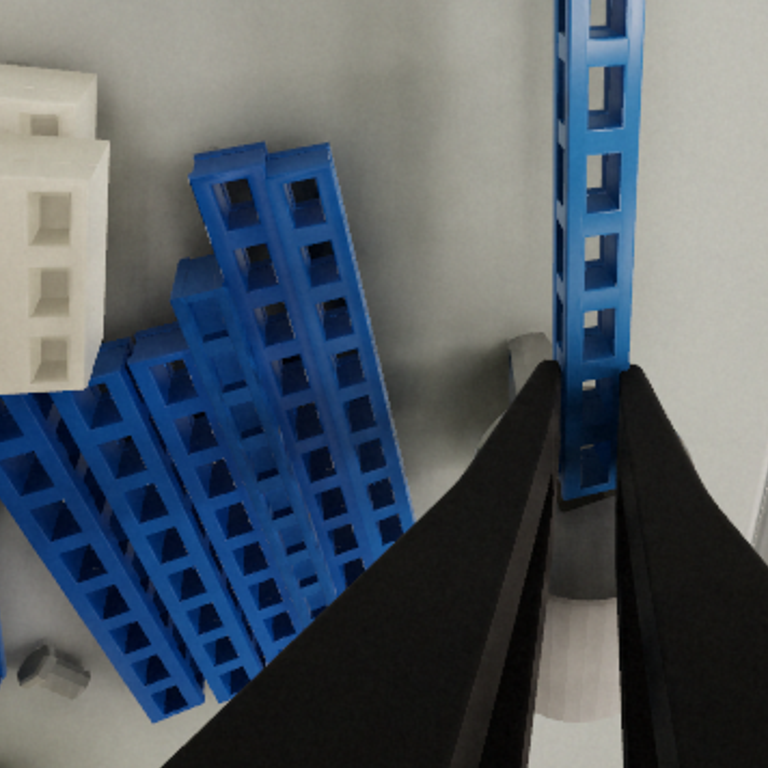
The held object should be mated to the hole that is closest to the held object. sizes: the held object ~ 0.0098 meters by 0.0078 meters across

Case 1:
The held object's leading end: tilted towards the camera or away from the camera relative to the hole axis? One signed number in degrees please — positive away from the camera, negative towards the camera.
-7.4
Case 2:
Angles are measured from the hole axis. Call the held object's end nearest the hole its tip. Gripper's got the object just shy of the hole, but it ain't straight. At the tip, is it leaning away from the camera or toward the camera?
Toward
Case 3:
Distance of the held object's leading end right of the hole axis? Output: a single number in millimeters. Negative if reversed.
+0.4
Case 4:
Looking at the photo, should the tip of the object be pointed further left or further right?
It should be pointed further left.
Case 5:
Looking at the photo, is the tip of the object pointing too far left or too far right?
It's pointing too far right.
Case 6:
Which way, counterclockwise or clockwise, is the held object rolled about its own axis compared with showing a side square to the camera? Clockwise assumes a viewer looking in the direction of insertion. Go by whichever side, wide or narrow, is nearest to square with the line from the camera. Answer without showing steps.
Counterclockwise
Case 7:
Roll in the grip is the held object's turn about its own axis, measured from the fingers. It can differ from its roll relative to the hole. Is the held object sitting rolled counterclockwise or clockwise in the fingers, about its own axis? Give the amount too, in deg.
Counterclockwise, 19.4°
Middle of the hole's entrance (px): [584, 476]
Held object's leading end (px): [587, 474]
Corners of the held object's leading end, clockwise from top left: [551, 462], [608, 449], [624, 487], [564, 502]
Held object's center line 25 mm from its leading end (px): [590, 342]
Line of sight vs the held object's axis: 43.5°
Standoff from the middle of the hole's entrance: 4.2 mm
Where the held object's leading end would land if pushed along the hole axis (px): [585, 492]
